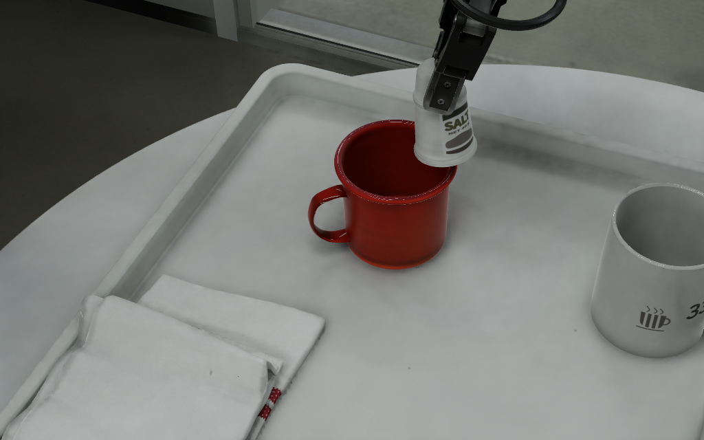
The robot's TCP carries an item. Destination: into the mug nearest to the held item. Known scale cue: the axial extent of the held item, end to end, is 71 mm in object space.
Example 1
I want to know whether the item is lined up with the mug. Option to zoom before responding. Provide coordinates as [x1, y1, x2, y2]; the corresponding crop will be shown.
[290, 10, 600, 320]
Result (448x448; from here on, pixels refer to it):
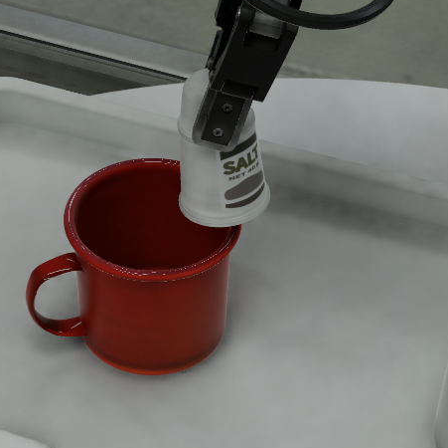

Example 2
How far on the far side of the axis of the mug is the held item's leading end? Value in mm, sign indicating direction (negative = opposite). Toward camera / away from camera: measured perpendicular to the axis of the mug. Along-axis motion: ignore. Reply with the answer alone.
-5.6

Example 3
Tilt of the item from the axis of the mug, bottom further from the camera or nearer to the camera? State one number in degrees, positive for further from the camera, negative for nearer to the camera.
-5

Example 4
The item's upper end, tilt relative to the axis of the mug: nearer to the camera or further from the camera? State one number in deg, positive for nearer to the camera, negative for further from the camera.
-5

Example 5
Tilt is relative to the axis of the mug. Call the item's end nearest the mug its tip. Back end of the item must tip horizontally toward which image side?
Right

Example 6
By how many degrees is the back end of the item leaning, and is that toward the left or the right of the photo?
7°, toward the left.

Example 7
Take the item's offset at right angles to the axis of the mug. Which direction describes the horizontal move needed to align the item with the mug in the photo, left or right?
Left

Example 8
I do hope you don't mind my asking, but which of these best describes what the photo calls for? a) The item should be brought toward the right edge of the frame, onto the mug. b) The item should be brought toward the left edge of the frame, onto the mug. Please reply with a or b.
b
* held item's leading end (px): (224, 199)
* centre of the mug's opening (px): (153, 214)
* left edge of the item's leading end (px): (179, 203)
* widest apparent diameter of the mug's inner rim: 160 px
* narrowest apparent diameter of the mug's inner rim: 108 px
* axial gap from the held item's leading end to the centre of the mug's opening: 15.7 mm
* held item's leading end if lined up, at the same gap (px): (153, 190)
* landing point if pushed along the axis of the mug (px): (223, 223)
